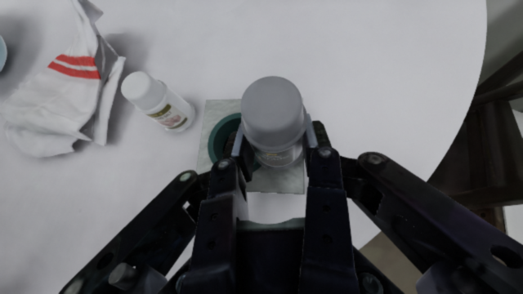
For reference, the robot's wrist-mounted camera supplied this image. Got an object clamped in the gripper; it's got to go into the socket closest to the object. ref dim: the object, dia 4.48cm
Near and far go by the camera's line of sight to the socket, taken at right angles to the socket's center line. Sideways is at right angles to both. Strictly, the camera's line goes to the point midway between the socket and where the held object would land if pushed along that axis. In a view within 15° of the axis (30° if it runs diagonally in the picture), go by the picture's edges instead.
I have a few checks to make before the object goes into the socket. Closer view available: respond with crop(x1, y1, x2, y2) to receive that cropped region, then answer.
crop(180, 20, 400, 240)
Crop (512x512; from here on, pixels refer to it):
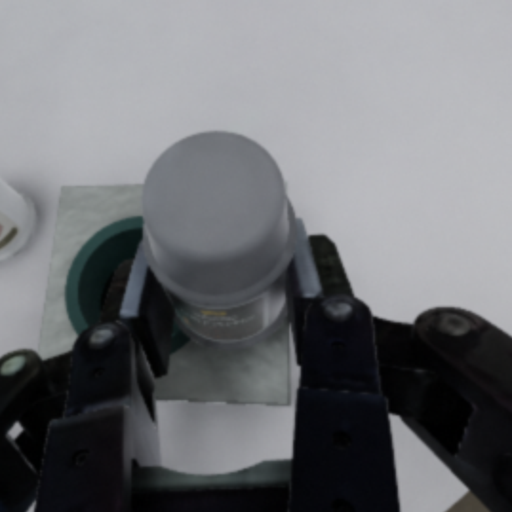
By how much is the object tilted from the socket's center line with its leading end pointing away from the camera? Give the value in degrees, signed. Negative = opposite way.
-1
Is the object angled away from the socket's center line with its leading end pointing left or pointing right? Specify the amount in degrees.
0 degrees
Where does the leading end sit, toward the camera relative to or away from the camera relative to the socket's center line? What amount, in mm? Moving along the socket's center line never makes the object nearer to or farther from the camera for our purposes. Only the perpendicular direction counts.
toward, 19.6 mm
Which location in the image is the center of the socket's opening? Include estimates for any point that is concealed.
(138, 286)
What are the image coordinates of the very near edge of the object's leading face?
(259, 343)
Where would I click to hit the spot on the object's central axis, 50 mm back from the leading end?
(218, 228)
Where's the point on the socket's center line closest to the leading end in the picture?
(134, 281)
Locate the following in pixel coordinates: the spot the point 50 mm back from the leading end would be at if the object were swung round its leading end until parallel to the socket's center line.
(220, 232)
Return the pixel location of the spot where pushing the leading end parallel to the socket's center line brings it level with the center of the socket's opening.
(229, 293)
